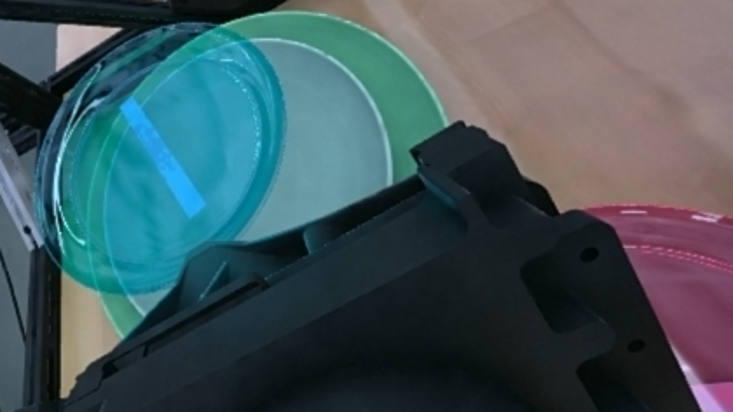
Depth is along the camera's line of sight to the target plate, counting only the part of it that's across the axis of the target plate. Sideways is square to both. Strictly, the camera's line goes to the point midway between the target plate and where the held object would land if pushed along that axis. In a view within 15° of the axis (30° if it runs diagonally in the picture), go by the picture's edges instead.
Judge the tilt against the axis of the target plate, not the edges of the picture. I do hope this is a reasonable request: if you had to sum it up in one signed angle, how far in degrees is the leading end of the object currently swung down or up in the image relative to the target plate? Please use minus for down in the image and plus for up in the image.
-3°
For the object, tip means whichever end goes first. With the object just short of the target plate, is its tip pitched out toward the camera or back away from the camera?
Back away from the camera
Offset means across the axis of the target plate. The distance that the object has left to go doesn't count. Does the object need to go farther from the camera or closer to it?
Closer to the camera, by 17 mm.
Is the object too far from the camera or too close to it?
Too far from the camera, by 17 mm.
